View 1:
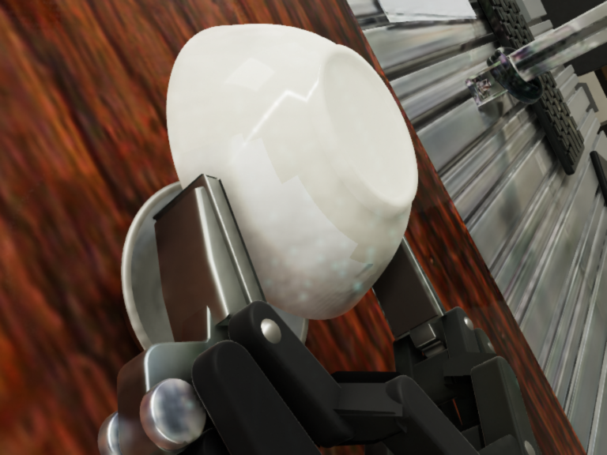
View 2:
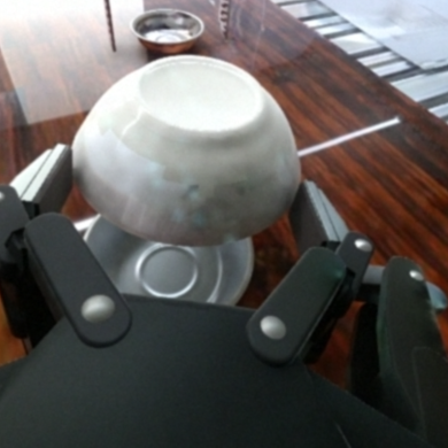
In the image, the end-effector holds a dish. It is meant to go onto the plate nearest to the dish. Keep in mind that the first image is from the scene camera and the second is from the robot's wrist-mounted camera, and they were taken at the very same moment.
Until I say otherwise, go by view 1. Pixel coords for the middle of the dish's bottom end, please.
(290, 168)
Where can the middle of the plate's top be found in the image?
(229, 284)
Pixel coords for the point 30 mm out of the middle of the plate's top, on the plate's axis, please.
(292, 258)
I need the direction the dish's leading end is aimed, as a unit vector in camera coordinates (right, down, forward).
[-0.76, 0.33, 0.55]
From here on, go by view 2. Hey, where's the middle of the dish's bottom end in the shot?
(191, 151)
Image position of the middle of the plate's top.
(167, 247)
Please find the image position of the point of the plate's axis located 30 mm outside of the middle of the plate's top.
(165, 204)
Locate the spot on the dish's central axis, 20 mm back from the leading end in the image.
(196, 115)
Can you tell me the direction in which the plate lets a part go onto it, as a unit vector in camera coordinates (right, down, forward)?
[-0.06, 0.69, 0.72]
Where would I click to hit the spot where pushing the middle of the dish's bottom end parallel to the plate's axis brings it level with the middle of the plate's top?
(189, 193)
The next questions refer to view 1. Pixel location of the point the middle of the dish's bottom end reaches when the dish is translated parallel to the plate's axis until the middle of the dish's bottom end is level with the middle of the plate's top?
(234, 199)
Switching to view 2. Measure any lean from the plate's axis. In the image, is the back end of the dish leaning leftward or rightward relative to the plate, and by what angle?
Rightward, 5°
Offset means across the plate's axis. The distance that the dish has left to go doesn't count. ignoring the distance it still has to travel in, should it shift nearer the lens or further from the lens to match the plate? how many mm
nearer the lens, 30.6 mm
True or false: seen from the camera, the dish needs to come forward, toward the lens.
True
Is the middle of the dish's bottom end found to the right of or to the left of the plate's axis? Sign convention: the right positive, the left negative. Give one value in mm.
10.4
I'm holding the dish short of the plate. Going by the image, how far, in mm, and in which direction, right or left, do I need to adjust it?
10.4 mm, left
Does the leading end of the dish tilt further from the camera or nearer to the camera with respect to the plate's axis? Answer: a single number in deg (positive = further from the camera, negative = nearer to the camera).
0
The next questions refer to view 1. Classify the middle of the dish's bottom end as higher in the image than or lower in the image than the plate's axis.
higher
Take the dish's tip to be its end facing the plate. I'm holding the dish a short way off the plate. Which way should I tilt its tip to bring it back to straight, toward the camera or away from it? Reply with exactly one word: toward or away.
away
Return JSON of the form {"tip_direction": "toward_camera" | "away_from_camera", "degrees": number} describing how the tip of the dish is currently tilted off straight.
{"tip_direction": "toward_camera", "degrees": 5}
